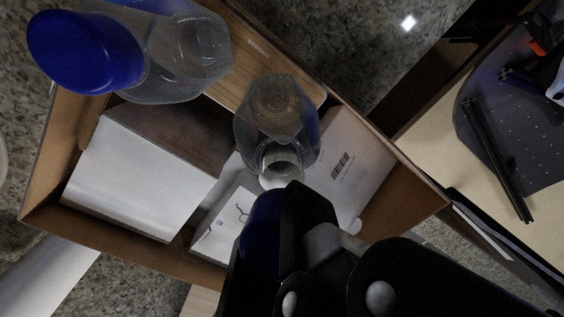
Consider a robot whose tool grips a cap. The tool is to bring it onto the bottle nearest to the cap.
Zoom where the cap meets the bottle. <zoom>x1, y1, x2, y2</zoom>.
<zoom>200, 127, 390, 317</zoom>
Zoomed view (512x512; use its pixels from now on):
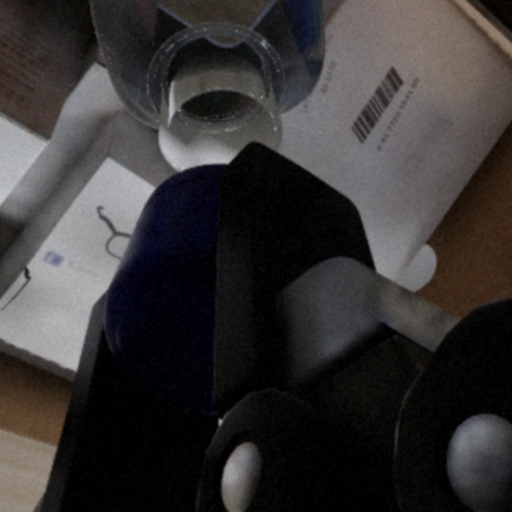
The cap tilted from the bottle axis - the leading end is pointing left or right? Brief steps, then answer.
Leading end at (228, 241)
20 mm back along its center line: (208, 336)
If it were straight, that would be at (236, 350)
The difference has a component of 27.2 px left
At about 7.38 px/mm, that's 27.2 / 7.38 = 3.7 mm
Its back end leans asin(3.7 / 20) = 11° that way, so its leading end points right
=> Right
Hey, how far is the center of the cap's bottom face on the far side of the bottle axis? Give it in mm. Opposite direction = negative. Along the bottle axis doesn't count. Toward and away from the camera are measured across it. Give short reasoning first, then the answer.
Leading end at (228, 241), bottle at (220, 136)
Gap along the axis ≈ 24.9 mm
Pushed straight on, it lands at (220, 152)
Its miss has a component of 16.0 px farther from the camera
Scale that way ≈ 3.98 px/mm
Offset = 16.0 / 3.98 = 4.0 mm
=> 4.0
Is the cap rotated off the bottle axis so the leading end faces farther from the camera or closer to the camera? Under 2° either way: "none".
Farther
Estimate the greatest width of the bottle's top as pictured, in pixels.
124 px
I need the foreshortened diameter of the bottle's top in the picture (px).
102 px
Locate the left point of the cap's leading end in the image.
(140, 238)
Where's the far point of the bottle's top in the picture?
(224, 185)
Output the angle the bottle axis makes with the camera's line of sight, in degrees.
35°
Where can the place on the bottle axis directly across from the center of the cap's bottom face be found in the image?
(228, 223)
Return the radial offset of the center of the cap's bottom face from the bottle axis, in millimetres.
4.0 mm
